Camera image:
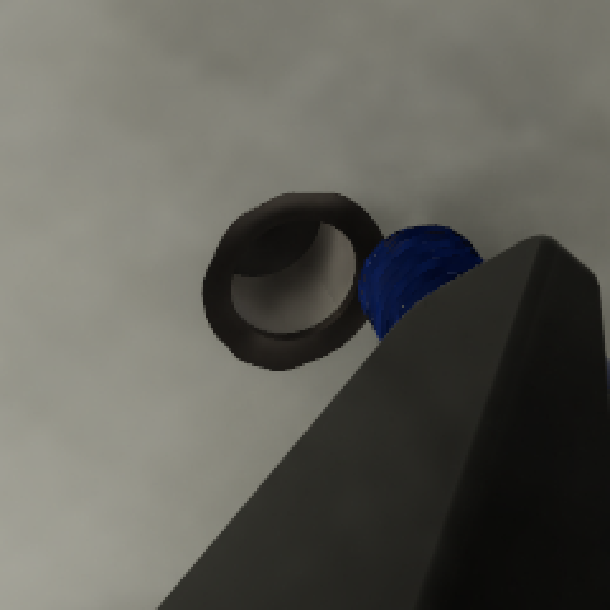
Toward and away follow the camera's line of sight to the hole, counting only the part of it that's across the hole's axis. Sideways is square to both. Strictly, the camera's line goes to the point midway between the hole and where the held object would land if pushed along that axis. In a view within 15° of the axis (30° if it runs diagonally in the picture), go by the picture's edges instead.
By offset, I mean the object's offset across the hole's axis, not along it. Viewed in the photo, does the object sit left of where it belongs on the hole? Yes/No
No
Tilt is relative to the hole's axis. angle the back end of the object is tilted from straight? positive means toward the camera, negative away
+6°
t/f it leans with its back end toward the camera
true
